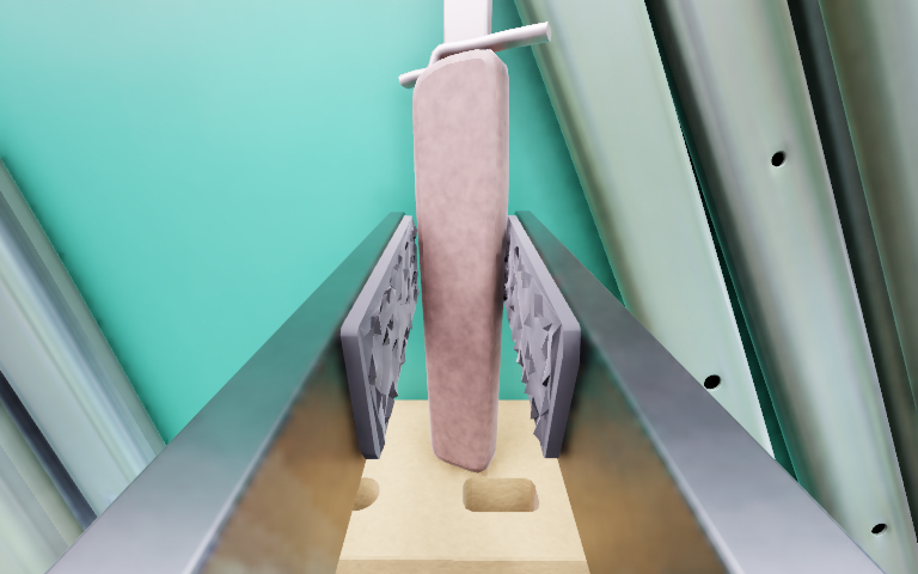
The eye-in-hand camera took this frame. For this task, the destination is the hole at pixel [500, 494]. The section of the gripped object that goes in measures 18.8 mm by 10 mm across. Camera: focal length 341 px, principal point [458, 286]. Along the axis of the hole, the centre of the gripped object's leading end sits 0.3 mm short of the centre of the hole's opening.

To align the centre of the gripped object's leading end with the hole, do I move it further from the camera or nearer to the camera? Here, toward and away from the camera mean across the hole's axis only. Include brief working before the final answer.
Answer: Leading end at [463, 459], hole at [500, 494]
Gap along the axis ≈ 0.3 mm
Pushed straight in, it lands at [463, 460]
Its miss has a component of 32.0 px further from the camera
Scale that way ≈ 2.81 px/mm
Offset = 32.0 / 2.81 = 11.4 mm
Answer: nearer

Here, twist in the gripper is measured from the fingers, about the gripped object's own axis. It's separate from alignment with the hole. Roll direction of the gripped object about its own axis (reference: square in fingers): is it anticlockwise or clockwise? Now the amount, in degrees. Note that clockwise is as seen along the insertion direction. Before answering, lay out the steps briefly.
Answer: Across its leading end, its midline runs from [440, 451] to [488, 467]
Square in the fingers, that would run from [437, 459] to [490, 459]
So it's rolled about 25° clockwise
Answer: clockwise, 25°

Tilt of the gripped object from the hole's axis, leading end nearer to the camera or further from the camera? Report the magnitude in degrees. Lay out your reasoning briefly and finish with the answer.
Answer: If it were straight, the gripped object would be seen about 49° from end-on
It's seen about 49° from end-on
Its rear end leans 49 - 49 = 0°
Answer: 0°

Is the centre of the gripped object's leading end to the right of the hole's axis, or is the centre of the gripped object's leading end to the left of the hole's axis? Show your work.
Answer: Leading end at [463, 459], hole at [500, 494]
Gap along the axis ≈ 0.3 mm
Pushed straight in, it lands at [463, 460]
Its miss has a component of 36.4 px to the left
Scale that way ≈ 3.61 px/mm
Offset = 36.4 / 3.61 = 10.1 mm
Answer: left

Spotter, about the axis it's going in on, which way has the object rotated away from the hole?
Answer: Clockwise

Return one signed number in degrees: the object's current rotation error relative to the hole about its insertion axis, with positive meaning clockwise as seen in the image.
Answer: 25
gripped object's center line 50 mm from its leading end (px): [463, 296]
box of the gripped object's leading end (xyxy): [433, 441, 493, 479]
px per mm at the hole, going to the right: 3.9
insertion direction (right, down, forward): [0.01, 0.97, 0.25]
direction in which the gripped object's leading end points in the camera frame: [0.01, 0.97, 0.25]
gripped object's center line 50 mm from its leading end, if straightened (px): [462, 295]
